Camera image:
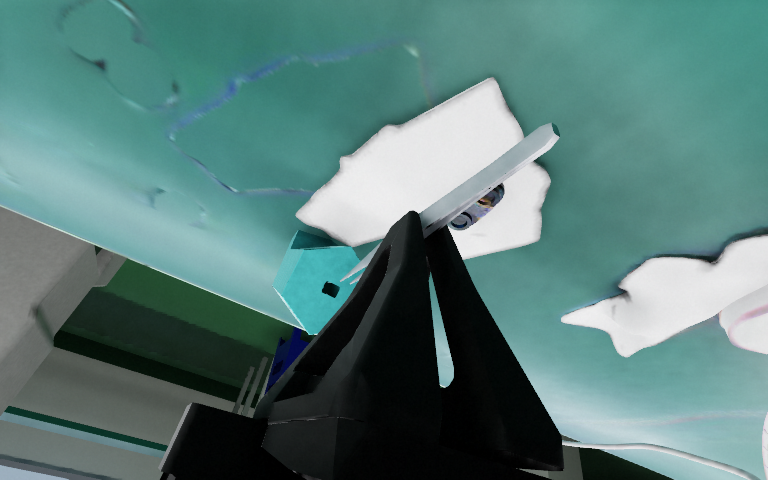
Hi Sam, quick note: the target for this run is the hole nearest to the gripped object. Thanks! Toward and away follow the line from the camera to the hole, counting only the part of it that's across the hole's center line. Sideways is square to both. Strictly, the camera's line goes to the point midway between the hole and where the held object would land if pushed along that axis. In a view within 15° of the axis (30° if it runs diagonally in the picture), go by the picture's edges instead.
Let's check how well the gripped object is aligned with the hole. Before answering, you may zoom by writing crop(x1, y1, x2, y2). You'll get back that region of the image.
crop(290, 230, 390, 330)
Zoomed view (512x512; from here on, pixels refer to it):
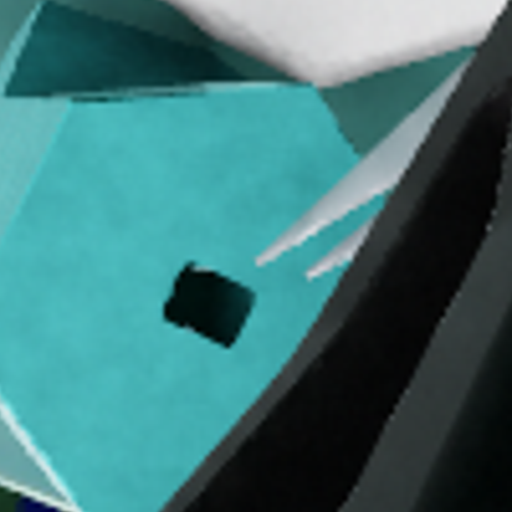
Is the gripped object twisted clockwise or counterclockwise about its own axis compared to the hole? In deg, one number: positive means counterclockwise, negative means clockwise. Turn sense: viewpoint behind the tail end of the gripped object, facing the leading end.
+10
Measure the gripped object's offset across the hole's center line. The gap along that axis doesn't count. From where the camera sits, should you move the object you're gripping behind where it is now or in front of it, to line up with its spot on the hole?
In front
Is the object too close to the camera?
No.
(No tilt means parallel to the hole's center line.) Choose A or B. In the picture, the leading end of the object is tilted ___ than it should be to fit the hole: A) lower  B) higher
A
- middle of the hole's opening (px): (209, 304)
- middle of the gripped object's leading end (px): (283, 268)
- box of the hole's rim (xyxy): [157, 258, 260, 350]
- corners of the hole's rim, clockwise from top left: (185, 258), (260, 292), (233, 350), (157, 317)
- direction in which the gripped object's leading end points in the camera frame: [-0.53, 0.41, 0.74]
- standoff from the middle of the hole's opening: 2.9 mm
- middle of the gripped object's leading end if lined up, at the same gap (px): (217, 308)
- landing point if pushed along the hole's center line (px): (275, 265)
